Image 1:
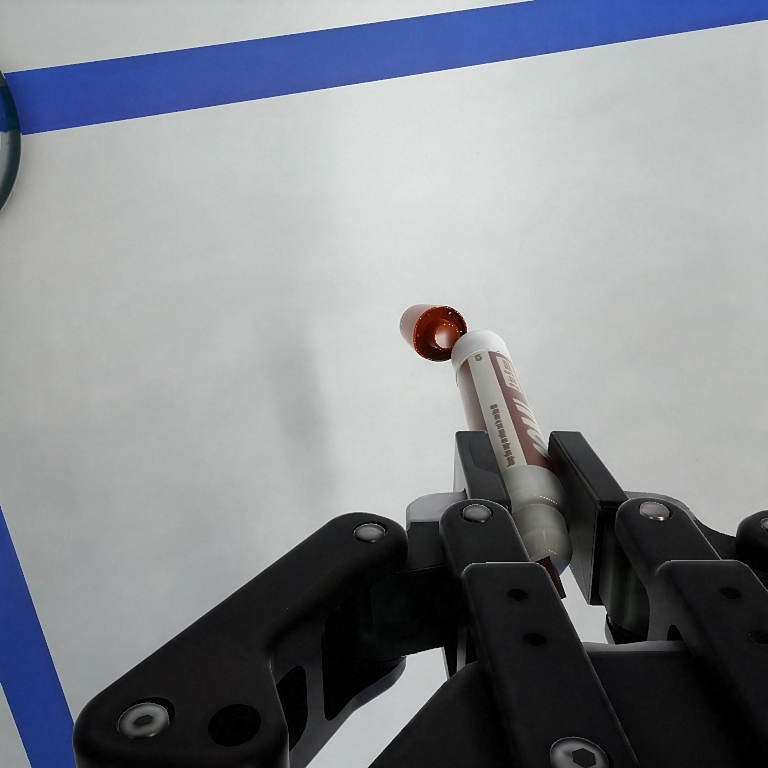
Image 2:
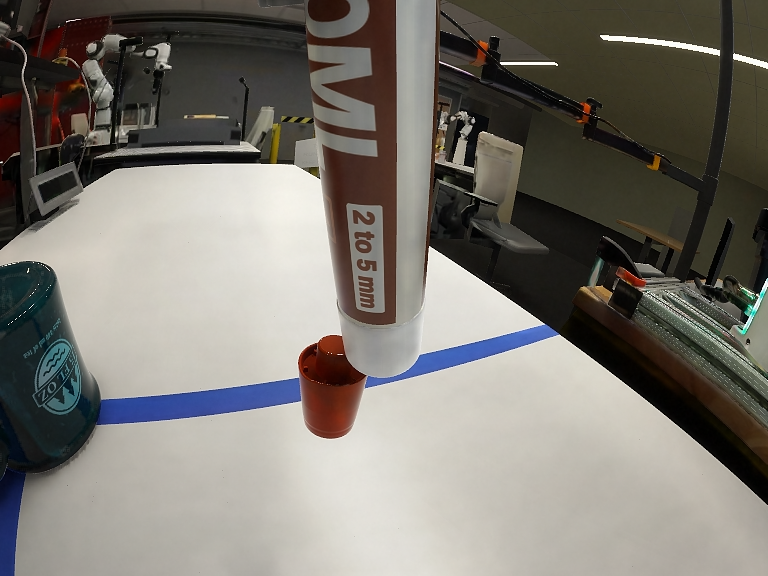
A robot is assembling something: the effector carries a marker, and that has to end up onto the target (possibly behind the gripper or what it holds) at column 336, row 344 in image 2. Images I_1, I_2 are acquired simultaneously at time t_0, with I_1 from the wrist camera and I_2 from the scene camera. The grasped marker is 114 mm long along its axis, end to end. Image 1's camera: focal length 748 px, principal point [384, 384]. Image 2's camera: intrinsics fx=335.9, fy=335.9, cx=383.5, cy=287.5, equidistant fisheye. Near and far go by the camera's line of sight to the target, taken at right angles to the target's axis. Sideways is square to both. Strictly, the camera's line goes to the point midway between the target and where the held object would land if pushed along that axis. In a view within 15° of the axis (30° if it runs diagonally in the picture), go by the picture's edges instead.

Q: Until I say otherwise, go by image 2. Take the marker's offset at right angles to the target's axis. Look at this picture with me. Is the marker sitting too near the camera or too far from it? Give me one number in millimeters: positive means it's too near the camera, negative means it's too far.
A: +3 mm
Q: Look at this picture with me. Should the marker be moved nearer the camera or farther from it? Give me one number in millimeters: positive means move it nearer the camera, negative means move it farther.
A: -3 mm
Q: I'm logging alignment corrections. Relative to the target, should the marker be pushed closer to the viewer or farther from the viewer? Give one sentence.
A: It should be pushed farther from the viewer.
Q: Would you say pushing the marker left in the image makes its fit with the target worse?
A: No
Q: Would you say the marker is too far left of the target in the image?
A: No
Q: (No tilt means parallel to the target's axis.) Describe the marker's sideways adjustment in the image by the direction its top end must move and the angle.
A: Right, 9°
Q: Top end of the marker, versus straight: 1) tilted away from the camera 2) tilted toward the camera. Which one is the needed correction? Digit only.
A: 1
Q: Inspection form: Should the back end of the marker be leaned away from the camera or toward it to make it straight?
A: The back end should be leaned 17° away from the camera.
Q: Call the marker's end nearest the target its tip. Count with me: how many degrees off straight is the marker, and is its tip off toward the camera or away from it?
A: 17 degrees, away from the camera.
